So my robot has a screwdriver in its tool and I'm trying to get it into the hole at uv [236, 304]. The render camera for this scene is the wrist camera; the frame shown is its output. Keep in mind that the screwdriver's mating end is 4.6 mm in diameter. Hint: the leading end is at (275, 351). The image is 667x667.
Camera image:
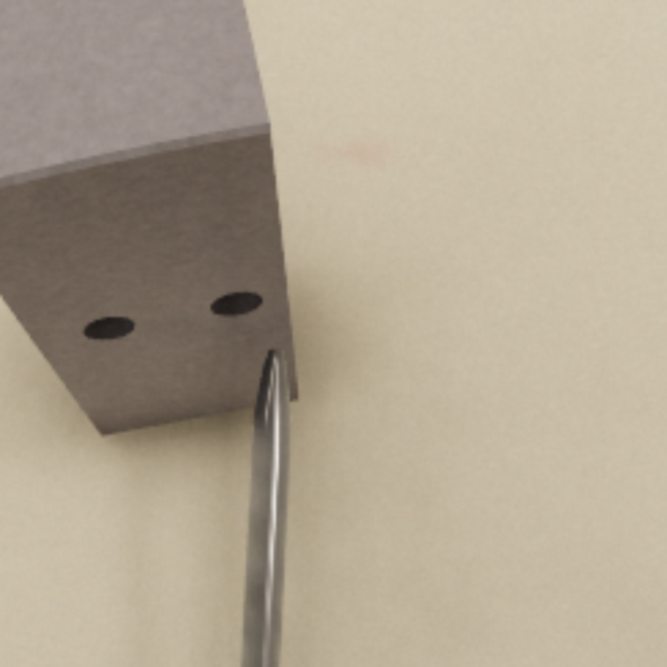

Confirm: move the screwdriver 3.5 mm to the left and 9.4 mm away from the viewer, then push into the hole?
No. That move goes the wrong way. Swing the screwdriver's back end 12° to the right and 5° toward the viewer, pivoting on its leading end. Move the screwdriver 3.5 mm to the left and 9.4 mm toward the viewer. Then push it straight in.
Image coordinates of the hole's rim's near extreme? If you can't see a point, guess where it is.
(234, 292)
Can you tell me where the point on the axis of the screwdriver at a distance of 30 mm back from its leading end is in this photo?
(263, 602)
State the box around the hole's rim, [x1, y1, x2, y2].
[210, 292, 262, 316]
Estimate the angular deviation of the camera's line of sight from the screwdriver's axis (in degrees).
73°
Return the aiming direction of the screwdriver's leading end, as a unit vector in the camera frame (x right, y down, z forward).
[0.05, -1.00, 0.07]
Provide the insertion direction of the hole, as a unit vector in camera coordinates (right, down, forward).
[-0.16, -0.97, 0.17]
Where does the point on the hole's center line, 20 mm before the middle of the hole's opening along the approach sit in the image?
(265, 472)
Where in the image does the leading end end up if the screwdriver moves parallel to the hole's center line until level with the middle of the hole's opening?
(272, 332)
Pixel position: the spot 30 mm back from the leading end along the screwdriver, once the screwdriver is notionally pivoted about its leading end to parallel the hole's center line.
(319, 596)
